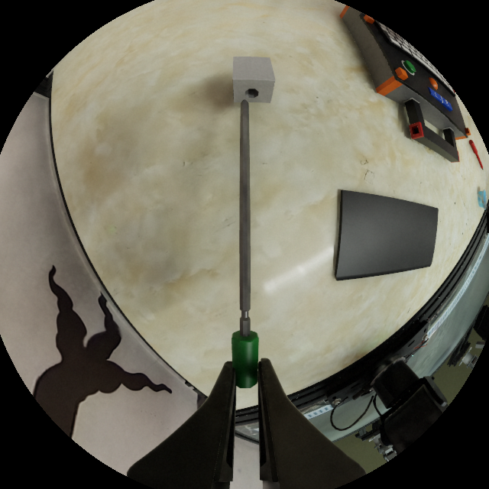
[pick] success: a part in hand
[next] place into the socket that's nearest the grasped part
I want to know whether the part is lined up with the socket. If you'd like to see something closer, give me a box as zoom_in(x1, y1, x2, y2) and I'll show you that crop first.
zoom_in(190, 60, 290, 160)
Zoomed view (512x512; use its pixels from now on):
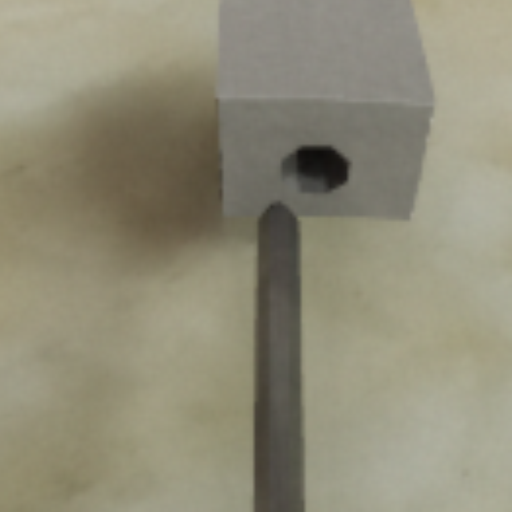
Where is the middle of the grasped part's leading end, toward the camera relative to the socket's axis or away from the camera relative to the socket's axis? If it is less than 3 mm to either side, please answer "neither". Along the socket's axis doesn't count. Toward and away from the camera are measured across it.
neither
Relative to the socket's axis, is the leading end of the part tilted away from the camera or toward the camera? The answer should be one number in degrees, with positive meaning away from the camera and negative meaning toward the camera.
1
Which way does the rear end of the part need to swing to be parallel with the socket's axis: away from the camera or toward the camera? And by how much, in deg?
Away, 1°
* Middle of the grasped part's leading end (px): (277,206)
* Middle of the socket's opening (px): (315,170)
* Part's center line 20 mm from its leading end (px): (278,317)
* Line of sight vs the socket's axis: 40°
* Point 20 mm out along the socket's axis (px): (322,275)
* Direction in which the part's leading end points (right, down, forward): [0.00, -1.00, 0.05]
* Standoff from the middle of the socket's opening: 6 mm
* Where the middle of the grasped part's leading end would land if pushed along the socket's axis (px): (276,179)
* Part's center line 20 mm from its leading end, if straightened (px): (282,319)
